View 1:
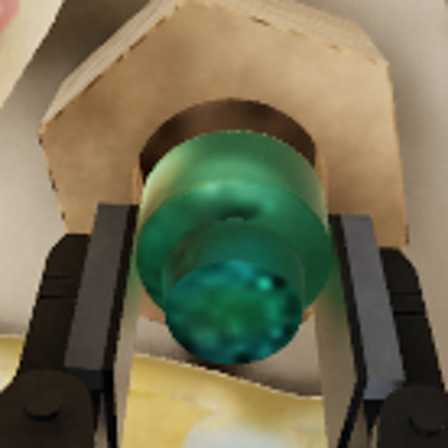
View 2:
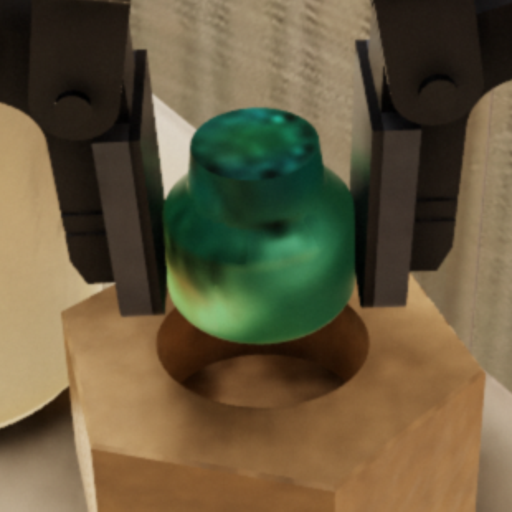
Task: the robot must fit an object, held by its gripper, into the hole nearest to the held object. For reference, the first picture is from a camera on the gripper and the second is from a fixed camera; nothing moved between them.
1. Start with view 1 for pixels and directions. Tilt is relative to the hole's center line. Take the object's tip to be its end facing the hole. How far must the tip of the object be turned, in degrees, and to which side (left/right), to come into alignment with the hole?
2.7 degrees, left
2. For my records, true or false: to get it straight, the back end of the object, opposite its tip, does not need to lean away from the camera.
True
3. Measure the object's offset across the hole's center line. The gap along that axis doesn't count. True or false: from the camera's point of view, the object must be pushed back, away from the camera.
True
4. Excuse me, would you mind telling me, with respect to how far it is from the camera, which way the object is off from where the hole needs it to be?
Too near the camera
